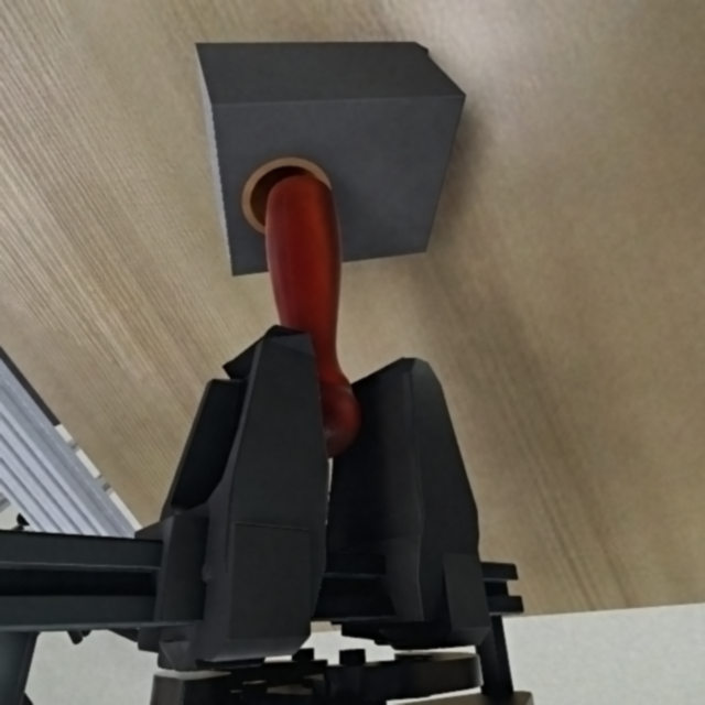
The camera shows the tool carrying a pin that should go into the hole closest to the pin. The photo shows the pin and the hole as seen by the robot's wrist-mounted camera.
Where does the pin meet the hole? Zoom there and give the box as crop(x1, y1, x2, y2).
crop(150, 60, 490, 400)
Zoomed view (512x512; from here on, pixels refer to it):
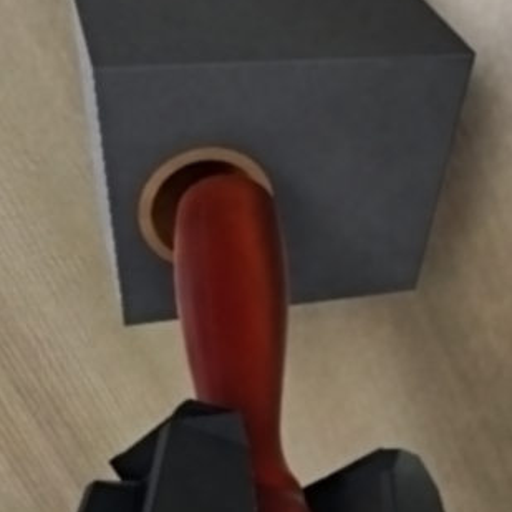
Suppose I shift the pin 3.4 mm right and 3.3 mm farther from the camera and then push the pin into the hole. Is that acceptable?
Not yet. That move goes the wrong way. Swing the pin's back end 12° right and 5° closer to the camera, pivoting on its leading end. Shift the pin 3.4 mm left and 3.3 mm farther from the camera. Then guide it straight in.
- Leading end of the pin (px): [227, 213]
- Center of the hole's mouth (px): [207, 212]
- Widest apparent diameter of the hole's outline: 113 px
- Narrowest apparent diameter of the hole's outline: 97 px
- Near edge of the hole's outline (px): [188, 164]
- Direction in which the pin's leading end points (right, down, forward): [-0.10, -0.85, 0.52]
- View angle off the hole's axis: 35°
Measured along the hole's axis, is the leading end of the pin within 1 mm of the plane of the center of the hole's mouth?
No
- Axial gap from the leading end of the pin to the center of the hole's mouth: 7.1 mm
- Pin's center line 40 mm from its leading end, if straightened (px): [289, 367]
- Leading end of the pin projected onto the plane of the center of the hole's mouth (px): [218, 191]
